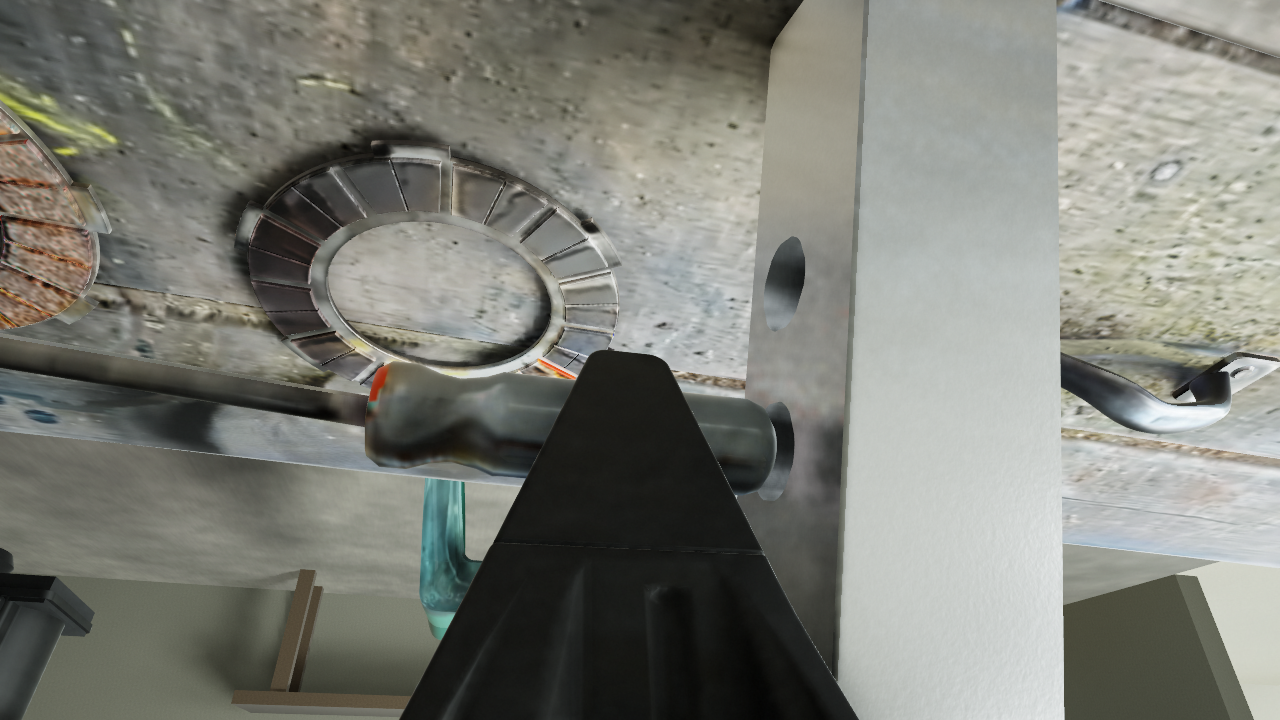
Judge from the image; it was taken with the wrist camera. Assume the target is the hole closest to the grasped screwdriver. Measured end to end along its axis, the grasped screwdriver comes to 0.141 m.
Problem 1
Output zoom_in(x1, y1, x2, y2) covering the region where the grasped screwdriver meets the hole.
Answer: zoom_in(390, 220, 890, 720)
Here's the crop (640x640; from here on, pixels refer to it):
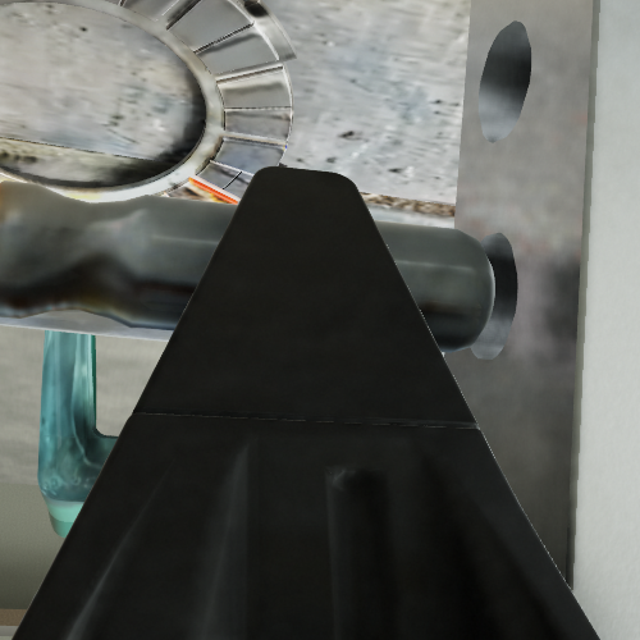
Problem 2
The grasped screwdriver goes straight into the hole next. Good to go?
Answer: No. Shift the grasped screwdriver 4 mm away from the camera. Then push it straight in.
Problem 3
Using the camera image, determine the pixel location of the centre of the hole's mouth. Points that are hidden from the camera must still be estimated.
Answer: (489, 295)
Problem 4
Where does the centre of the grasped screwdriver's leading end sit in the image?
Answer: (480, 296)
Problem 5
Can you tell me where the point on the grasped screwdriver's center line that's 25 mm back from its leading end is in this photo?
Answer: (274, 270)
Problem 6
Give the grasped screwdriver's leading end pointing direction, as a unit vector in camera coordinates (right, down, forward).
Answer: [0.97, 0.14, 0.20]
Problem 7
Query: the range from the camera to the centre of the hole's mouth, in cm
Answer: 11.4 cm
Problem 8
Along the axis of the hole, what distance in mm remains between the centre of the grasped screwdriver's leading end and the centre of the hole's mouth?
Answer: 3 mm
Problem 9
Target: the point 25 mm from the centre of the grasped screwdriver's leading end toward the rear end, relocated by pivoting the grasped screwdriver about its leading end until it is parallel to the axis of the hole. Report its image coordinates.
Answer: (275, 270)
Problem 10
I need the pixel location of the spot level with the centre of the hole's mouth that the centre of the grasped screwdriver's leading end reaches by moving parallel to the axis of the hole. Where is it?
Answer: (502, 299)
